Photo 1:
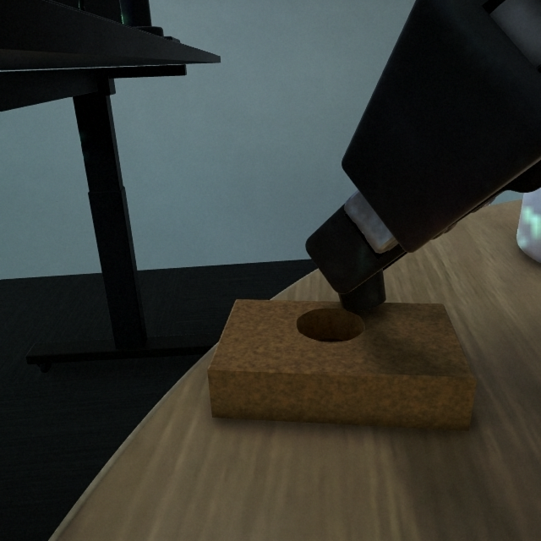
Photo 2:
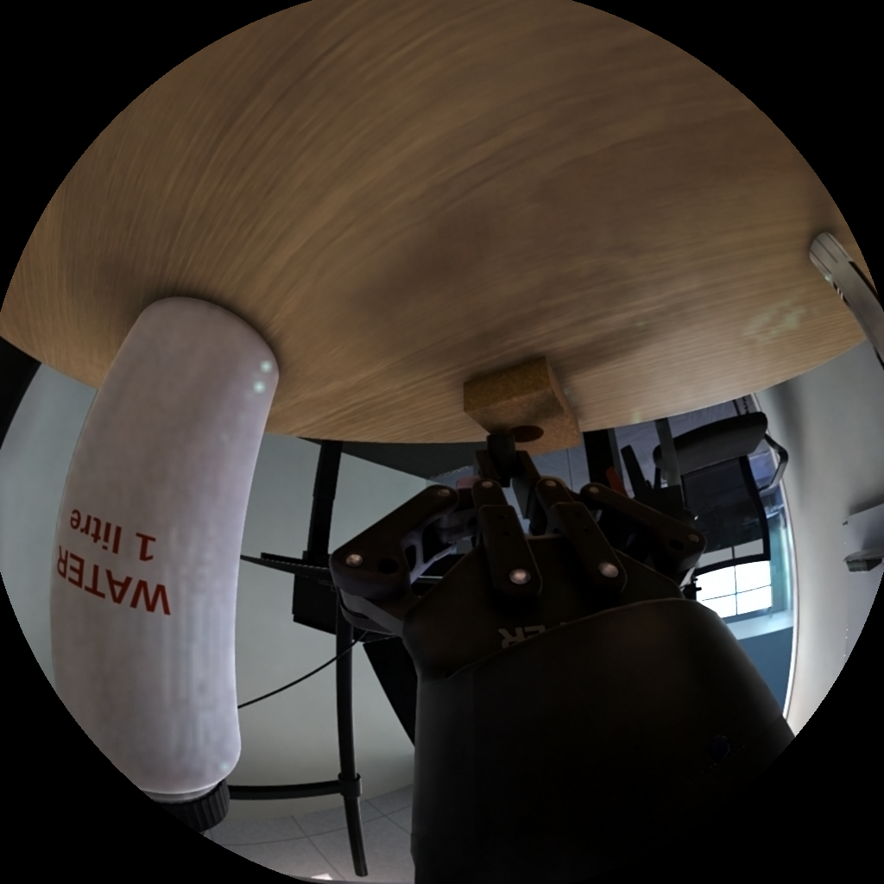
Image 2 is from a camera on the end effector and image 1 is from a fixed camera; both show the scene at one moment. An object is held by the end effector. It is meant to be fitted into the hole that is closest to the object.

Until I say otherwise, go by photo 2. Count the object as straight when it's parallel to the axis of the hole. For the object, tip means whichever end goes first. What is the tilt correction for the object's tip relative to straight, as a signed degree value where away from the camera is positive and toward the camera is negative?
+14°
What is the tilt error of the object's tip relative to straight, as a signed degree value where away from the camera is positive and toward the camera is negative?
-14°
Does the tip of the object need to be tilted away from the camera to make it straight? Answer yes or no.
yes
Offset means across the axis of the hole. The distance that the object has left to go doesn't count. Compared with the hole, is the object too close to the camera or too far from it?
Too close
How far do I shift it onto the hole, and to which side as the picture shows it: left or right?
13.6 mm to the right
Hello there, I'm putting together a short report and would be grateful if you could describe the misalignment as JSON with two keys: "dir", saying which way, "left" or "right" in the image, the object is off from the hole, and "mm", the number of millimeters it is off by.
{"dir": "left", "mm": 13.6}
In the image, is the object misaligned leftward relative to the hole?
Yes
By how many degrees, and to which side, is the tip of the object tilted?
3° to the right
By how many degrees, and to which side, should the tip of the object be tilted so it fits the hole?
3° to the left
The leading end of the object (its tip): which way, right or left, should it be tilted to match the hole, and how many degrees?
Left, 3°
